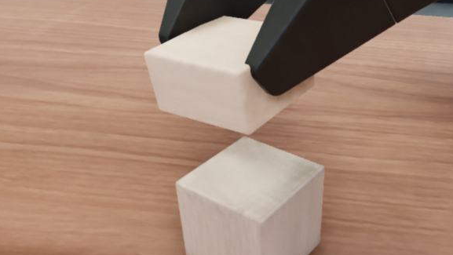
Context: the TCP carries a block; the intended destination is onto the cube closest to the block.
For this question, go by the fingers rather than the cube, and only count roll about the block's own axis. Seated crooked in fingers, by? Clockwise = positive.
-10.4°
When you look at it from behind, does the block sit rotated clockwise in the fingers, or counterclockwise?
counterclockwise
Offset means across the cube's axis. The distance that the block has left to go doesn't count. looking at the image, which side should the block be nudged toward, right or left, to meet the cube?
right
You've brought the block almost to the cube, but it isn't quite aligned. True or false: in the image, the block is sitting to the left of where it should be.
True
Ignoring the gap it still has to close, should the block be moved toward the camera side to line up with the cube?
Yes
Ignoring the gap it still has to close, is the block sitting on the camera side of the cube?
No
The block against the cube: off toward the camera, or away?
away
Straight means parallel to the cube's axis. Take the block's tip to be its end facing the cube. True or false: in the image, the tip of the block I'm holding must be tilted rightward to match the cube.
False
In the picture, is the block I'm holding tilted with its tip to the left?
No
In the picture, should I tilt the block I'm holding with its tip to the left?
Yes
